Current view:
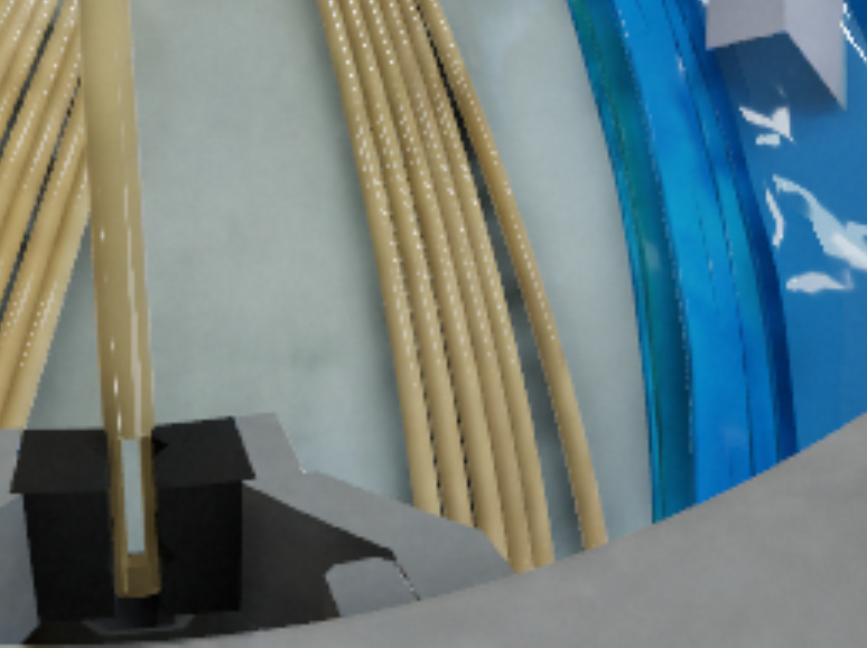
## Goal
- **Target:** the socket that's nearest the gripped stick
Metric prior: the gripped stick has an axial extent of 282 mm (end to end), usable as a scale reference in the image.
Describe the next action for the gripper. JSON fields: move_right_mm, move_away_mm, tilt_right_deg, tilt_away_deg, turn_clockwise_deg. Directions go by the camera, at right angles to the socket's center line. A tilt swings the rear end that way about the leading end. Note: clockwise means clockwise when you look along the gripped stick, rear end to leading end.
{"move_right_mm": -0.3, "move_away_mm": 1.9, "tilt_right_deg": 5, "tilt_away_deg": -4, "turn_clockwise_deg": 0}
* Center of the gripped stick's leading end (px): (138, 590)
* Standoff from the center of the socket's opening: 4.1 mm
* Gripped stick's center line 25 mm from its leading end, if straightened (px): (146, 411)
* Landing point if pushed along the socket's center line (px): (137, 615)
